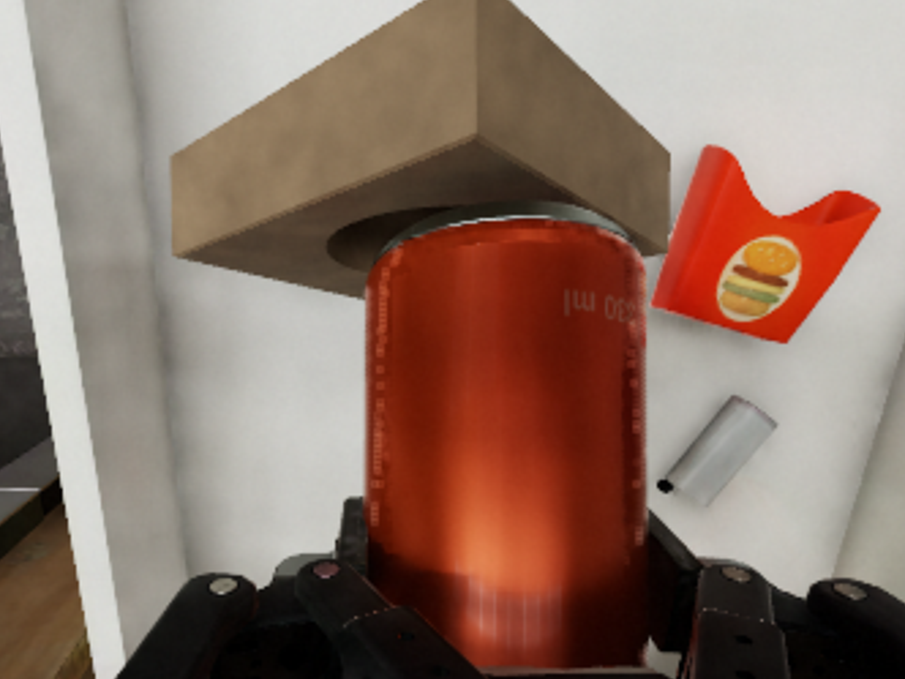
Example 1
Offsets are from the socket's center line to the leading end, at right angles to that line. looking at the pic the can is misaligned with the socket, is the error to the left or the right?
to the right
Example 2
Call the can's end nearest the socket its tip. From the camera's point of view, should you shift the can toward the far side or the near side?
The far side
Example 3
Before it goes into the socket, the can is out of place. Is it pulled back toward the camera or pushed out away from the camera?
Pulled back
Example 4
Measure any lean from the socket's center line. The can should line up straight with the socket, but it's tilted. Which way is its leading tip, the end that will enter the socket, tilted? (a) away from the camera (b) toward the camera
a
